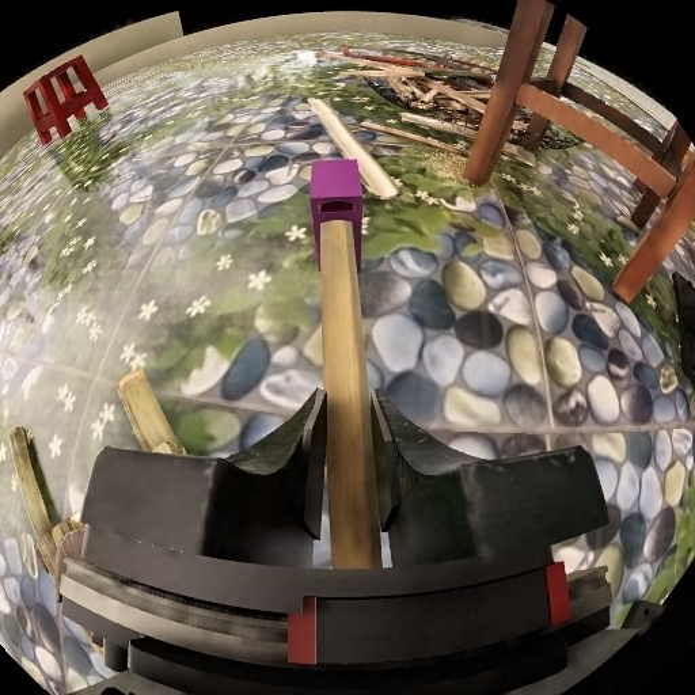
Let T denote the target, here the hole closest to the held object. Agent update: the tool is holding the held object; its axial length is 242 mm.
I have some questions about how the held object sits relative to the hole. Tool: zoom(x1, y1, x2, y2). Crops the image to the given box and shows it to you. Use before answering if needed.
zoom(280, 180, 420, 320)
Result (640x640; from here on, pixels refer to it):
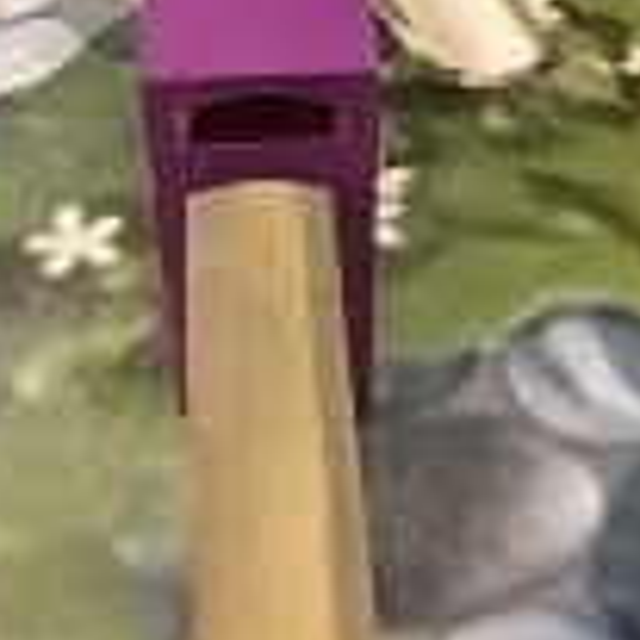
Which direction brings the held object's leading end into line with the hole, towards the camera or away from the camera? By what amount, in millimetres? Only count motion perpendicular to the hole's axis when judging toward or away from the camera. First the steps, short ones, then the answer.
Leading end at [258, 198], hole at [261, 118]
Gap along the axis ≈ 15.7 mm
Pushed straight in, it lands at [255, 136]
Its miss has a component of 18.1 px away from the camera
Scale that way ≈ 4.82 px/mm
Offset = 18.1 / 4.82 = 3.8 mm
So: 3.8 mm towards
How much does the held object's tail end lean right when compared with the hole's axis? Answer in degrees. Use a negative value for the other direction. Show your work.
Leading end at [258, 198]
50 mm back along its center line: [272, 443]
If it were straight, that would be at [271, 444]
The difference has a component of 1.3 px right
At about 7.63 px/mm, that's 1.3 / 7.63 = 0.2 mm
Its tail end leans asin(0.2 / 50) = 0° that way
So: 0
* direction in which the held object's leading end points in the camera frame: [-0.06, -0.89, 0.46]
